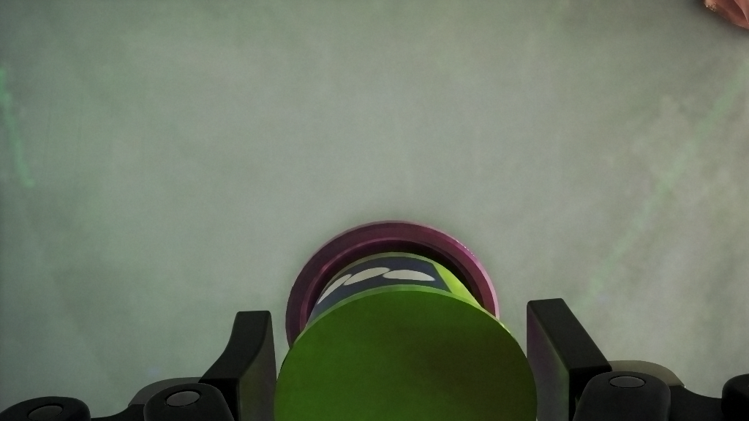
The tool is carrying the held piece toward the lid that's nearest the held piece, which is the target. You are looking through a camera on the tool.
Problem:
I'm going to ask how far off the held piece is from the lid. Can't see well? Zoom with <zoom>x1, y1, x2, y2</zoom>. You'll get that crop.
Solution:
<zoom>210, 101, 530, 421</zoom>
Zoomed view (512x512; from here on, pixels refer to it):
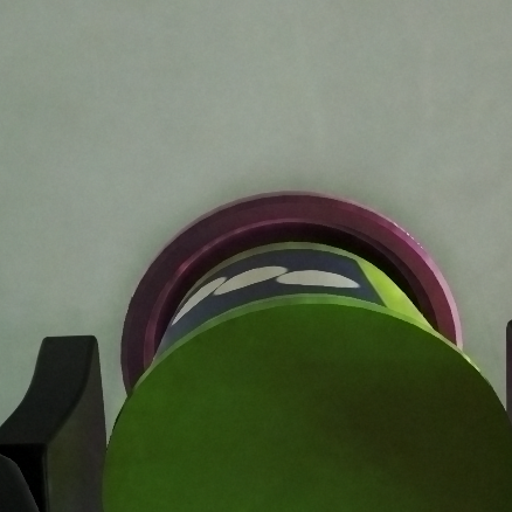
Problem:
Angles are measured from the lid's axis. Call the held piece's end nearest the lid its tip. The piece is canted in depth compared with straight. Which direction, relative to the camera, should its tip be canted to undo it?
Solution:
Away from the camera
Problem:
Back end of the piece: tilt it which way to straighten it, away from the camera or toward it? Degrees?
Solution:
Toward the camera, 3°
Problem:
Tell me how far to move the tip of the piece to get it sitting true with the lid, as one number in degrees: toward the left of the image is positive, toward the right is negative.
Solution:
2°
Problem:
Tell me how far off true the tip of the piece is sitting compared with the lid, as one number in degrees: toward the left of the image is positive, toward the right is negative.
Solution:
-2°
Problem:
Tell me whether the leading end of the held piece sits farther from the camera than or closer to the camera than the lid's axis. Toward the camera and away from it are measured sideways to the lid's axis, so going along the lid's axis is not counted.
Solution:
closer
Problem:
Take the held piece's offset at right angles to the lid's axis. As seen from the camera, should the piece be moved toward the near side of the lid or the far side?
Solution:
far
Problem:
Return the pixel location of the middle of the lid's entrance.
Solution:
[291, 355]
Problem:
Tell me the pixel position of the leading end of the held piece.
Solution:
[293, 356]
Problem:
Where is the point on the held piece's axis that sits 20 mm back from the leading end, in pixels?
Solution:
[294, 408]
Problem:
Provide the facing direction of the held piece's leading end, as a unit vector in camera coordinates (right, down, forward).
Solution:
[0.01, -0.21, 0.98]
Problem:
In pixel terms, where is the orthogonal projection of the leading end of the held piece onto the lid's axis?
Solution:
[292, 361]
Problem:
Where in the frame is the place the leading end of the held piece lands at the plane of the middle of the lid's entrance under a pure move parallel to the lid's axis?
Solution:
[292, 350]
